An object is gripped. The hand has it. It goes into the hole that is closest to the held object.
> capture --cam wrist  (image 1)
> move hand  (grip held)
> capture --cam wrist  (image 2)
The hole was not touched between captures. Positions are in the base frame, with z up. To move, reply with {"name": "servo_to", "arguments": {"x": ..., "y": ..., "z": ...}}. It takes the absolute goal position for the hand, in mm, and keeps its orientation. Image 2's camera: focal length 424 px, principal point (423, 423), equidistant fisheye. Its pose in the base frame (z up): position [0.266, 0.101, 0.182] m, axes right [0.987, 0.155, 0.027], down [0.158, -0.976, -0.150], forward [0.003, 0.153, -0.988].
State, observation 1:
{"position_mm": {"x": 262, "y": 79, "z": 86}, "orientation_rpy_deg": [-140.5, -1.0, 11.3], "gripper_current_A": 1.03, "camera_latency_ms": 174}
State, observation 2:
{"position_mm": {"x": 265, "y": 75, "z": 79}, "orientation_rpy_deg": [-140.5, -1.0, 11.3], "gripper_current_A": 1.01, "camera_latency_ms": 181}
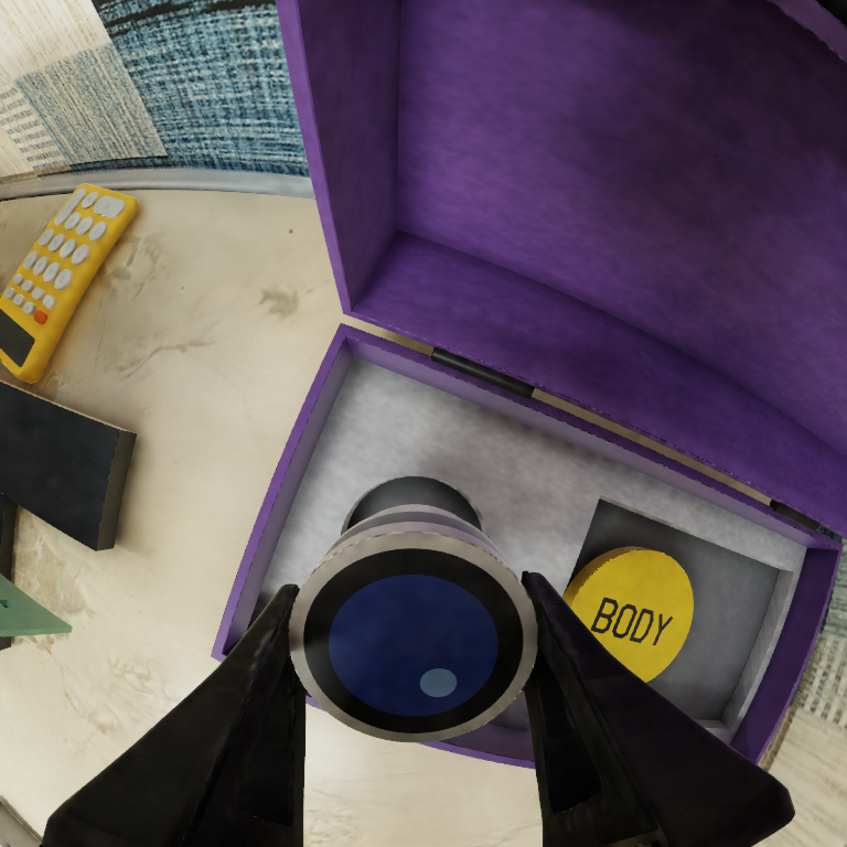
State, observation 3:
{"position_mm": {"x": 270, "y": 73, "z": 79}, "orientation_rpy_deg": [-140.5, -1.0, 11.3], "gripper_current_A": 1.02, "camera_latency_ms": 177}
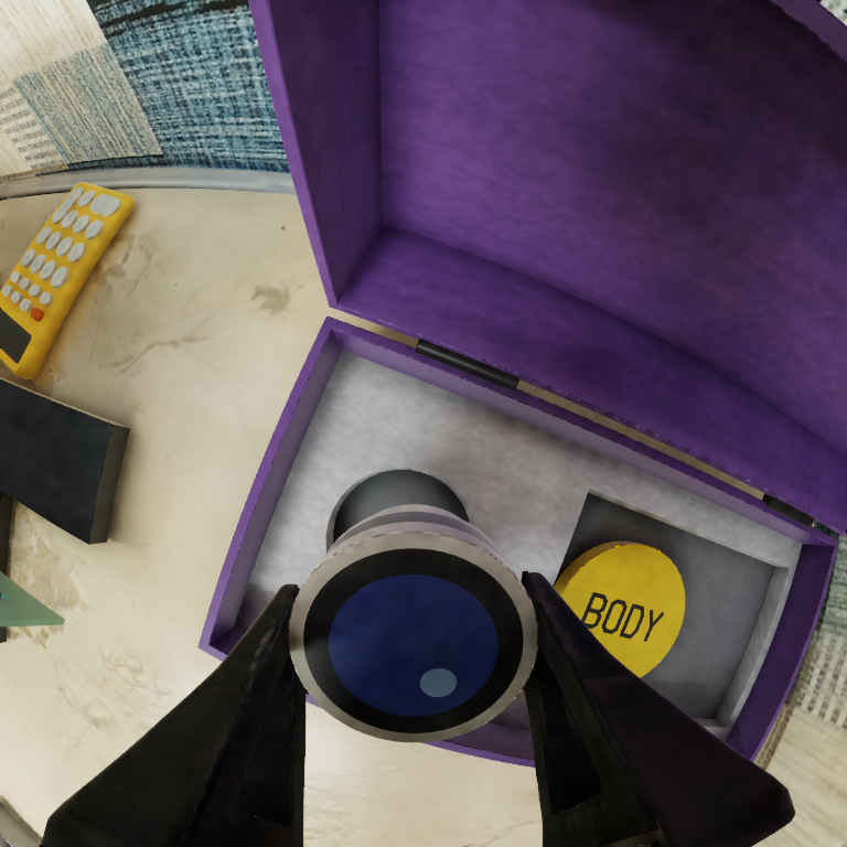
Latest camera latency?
177 ms

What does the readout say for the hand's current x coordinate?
270 mm
